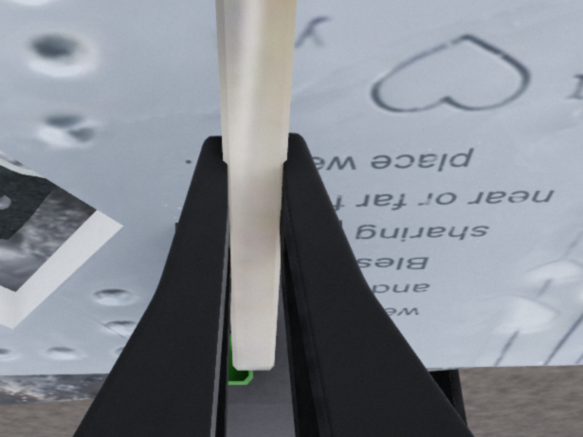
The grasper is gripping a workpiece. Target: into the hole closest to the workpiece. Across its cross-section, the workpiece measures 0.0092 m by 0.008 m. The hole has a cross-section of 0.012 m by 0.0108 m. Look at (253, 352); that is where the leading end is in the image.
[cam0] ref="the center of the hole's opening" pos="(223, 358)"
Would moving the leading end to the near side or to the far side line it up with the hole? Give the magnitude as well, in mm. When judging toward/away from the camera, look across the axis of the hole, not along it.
3 mm to the far side
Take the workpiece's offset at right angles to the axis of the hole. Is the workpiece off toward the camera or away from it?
toward
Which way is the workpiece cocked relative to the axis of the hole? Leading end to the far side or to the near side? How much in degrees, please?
1 degree to the near side
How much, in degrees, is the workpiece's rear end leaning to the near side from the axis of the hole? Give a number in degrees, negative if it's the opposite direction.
-1
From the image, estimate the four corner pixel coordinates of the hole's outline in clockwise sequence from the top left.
(198, 337), (247, 336), (249, 381), (197, 381)
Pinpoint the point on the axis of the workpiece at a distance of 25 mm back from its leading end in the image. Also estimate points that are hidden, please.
(253, 308)
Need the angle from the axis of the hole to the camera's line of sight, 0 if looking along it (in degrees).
19
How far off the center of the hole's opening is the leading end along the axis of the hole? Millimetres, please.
12 mm
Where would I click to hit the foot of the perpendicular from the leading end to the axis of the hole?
(222, 340)
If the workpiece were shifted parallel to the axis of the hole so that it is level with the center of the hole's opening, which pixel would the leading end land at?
(252, 370)
